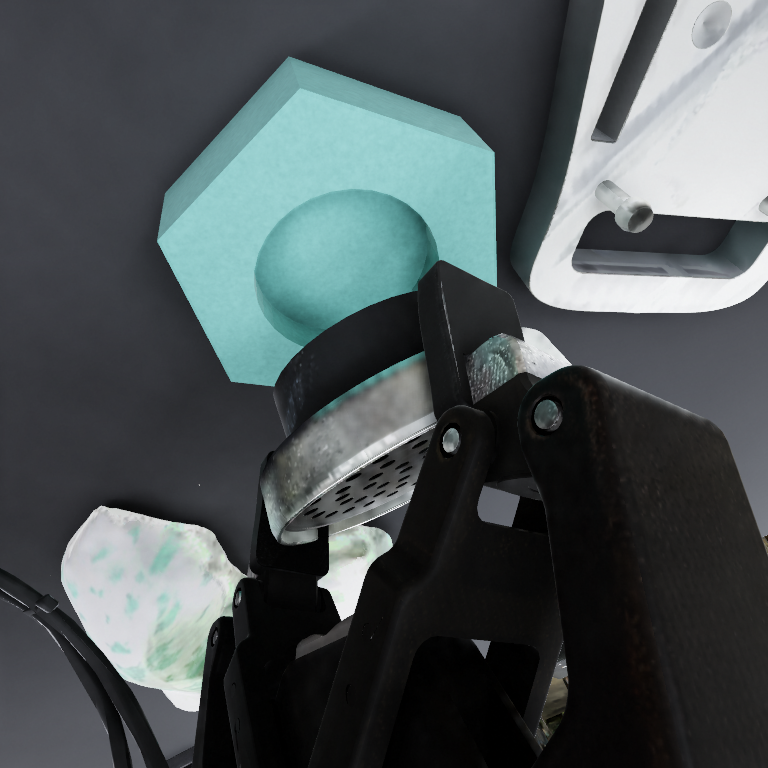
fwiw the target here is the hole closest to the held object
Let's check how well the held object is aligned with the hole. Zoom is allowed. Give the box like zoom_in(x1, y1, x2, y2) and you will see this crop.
zoom_in(110, 60, 570, 520)
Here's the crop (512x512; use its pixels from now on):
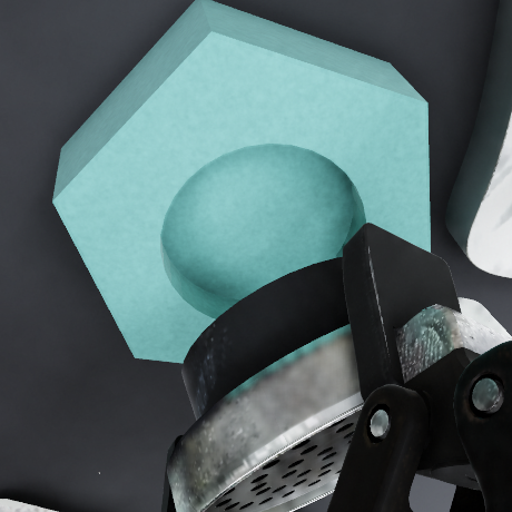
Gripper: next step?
Swing the held object's tail end 11° left and 25° towards the camera, pivoting on its leading end. Move the held object 3 mm away from the camera. Then guide it straight in.
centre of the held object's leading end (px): (291, 330)
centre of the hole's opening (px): (266, 245)
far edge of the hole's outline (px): (289, 320)
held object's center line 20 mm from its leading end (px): (326, 395)
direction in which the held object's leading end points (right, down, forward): [-0.45, -0.83, 0.33]
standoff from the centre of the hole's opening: 46 mm
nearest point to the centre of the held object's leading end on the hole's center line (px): (295, 338)
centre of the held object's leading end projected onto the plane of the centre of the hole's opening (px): (262, 237)
